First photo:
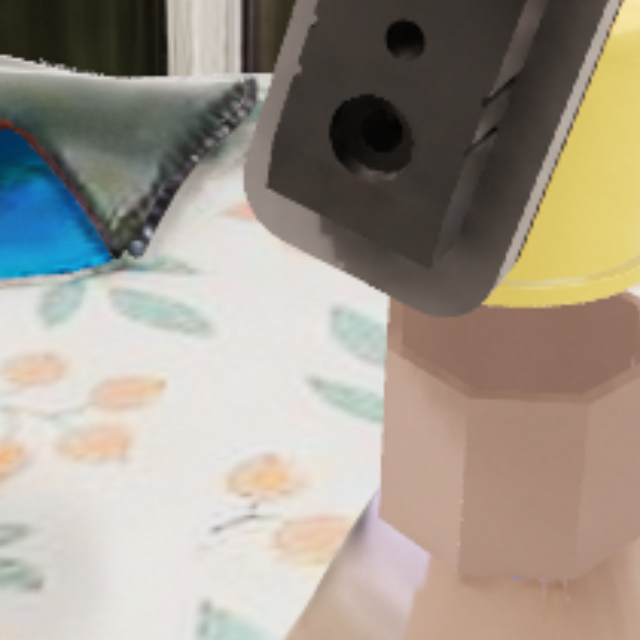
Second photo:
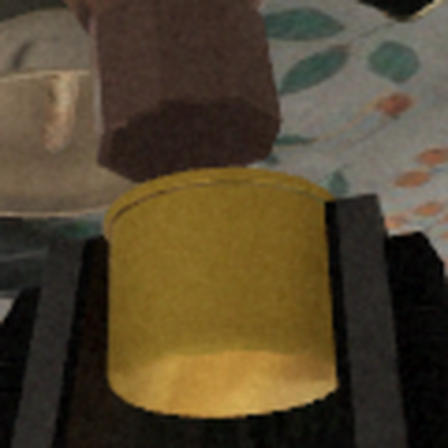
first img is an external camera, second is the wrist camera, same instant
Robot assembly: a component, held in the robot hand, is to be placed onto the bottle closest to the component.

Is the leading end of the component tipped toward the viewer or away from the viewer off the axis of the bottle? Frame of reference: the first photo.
Toward
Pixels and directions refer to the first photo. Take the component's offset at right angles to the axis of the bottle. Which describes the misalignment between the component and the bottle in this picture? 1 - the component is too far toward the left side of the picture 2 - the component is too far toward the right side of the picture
1
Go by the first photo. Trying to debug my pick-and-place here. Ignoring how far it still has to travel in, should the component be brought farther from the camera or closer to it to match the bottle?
Farther
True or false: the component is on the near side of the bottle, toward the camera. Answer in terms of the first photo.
True
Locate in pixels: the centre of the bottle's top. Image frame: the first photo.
(521, 324)
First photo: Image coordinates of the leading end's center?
(477, 225)
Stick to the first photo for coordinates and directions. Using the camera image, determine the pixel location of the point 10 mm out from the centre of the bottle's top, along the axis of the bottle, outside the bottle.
(529, 228)
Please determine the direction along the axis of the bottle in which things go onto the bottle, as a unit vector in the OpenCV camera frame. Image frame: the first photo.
[-0.02, 0.92, 0.38]
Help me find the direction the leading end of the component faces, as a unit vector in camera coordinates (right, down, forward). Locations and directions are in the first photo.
[-0.09, 0.95, 0.31]
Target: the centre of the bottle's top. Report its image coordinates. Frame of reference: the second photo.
(190, 144)
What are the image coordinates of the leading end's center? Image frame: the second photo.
(222, 220)
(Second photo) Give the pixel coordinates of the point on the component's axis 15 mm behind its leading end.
(227, 328)
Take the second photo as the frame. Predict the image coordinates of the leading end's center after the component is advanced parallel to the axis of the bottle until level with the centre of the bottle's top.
(213, 153)
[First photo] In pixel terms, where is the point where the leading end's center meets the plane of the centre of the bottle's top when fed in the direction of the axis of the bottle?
(470, 325)
